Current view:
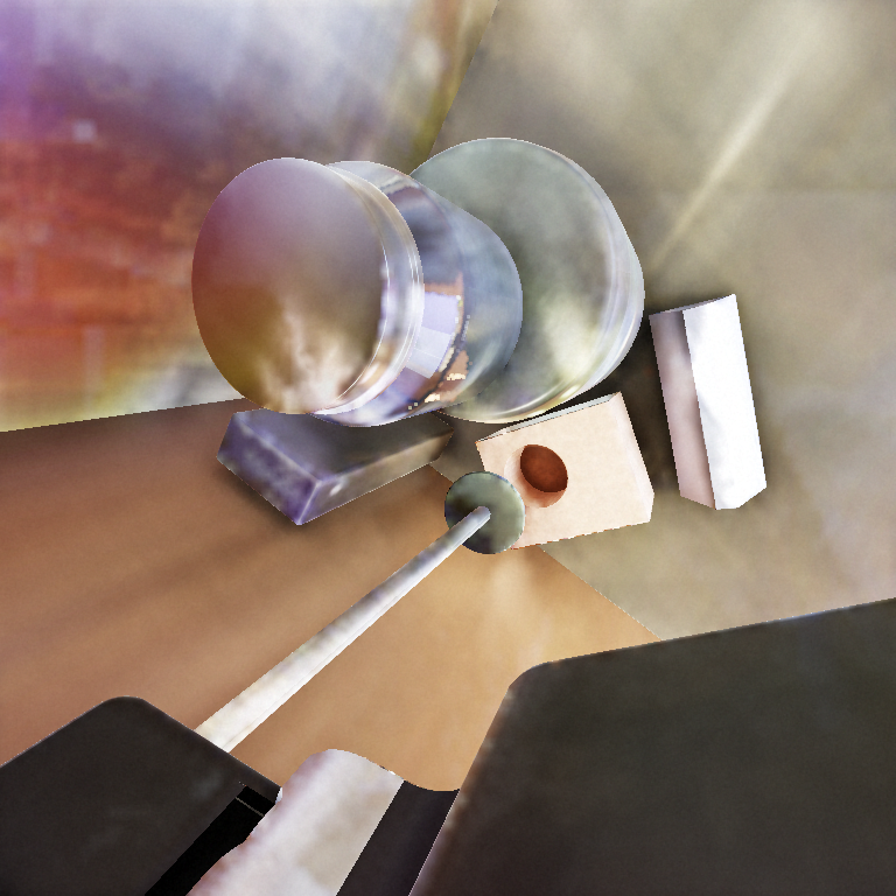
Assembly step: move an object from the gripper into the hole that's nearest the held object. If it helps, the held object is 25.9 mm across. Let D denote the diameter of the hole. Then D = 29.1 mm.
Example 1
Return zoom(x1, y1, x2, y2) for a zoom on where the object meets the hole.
zoom(280, 310, 700, 730)
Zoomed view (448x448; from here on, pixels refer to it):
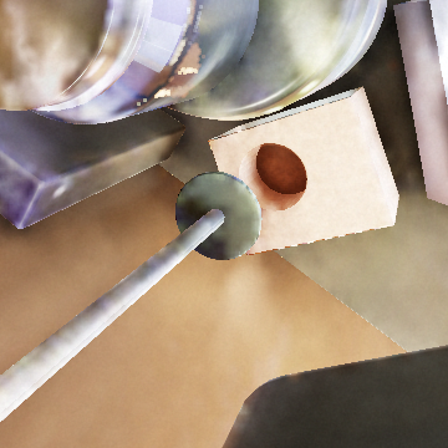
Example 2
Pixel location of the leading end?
(218, 215)
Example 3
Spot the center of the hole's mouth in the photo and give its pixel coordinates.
(272, 177)
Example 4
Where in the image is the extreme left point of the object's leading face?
(177, 209)
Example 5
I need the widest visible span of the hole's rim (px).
70 px
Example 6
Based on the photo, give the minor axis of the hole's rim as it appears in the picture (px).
65 px
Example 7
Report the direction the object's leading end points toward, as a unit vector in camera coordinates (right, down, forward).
[0.40, -0.17, 0.90]
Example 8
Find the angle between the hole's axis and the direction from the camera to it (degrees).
19.4°
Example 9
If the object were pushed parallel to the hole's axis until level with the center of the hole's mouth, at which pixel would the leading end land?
(281, 160)
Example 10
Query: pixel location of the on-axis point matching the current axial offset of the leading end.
(206, 238)
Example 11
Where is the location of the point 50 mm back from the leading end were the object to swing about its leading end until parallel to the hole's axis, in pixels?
(139, 284)
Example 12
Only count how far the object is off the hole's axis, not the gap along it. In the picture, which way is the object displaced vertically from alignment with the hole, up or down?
Up
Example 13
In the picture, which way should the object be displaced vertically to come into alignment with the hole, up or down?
Down
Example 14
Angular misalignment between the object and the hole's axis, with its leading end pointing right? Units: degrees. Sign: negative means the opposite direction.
0.3
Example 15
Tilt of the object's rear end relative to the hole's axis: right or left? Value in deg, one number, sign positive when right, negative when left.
-0.3
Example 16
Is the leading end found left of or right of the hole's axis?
right
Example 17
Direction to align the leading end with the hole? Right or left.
left
